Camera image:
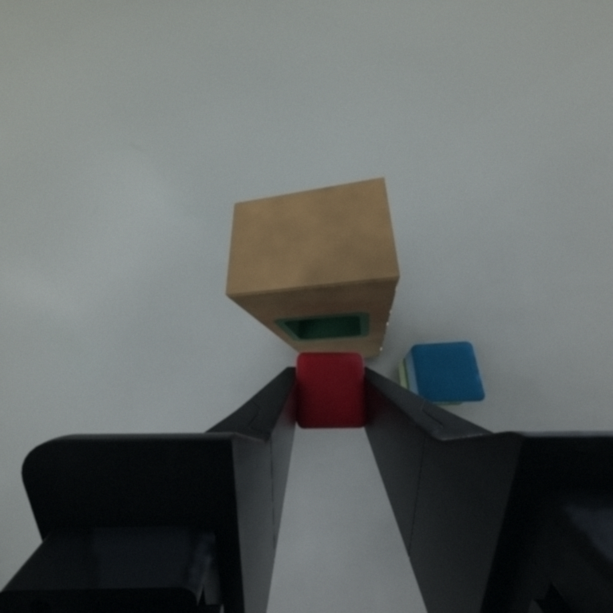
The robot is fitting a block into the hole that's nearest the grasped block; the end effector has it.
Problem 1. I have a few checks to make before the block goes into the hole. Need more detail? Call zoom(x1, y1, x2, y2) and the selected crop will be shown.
zoom(230, 280, 410, 460)
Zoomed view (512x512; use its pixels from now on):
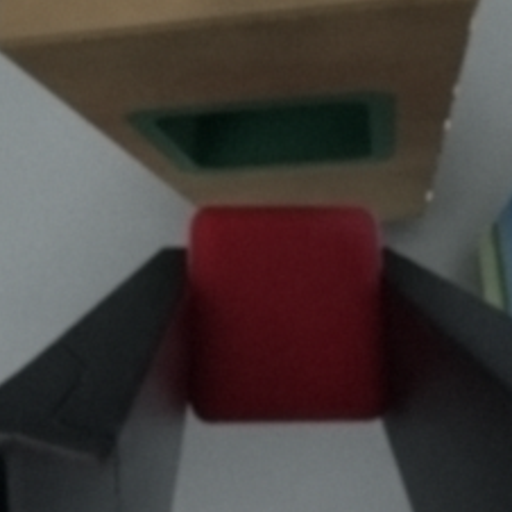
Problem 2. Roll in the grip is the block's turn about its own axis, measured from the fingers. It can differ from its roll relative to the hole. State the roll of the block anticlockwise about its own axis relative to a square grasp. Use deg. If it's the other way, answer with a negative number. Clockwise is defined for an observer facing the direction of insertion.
-2.6
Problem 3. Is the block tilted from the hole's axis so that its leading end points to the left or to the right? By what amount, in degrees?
1.1° right
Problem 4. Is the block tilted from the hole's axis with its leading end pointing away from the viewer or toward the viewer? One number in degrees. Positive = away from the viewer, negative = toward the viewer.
-4.9
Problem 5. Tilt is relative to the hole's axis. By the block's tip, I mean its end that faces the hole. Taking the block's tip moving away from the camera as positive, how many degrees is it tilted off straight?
-4.9°
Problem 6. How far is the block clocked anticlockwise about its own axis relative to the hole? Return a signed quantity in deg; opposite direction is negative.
-15.6
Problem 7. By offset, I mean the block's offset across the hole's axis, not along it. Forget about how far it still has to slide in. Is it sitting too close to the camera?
No
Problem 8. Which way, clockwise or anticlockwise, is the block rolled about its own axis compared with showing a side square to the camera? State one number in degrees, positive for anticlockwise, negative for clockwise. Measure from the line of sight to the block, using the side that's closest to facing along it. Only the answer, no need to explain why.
-7.9
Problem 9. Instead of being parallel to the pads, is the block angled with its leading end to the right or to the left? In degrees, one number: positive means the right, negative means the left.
0.0
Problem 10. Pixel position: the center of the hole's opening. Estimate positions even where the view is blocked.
(271, 139)
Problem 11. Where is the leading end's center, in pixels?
(273, 213)
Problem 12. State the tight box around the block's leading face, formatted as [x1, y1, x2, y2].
[188, 203, 379, 220]
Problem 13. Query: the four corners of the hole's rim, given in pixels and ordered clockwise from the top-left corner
(148, 117), (369, 99), (373, 158), (199, 169)
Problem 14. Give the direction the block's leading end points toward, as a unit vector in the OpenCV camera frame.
[0.00, -0.96, 0.27]
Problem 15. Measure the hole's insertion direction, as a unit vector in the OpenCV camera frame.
[-0.02, -0.93, 0.36]
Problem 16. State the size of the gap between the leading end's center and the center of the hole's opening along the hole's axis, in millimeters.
10.1
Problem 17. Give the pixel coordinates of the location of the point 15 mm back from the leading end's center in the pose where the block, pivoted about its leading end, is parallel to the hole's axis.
(278, 321)
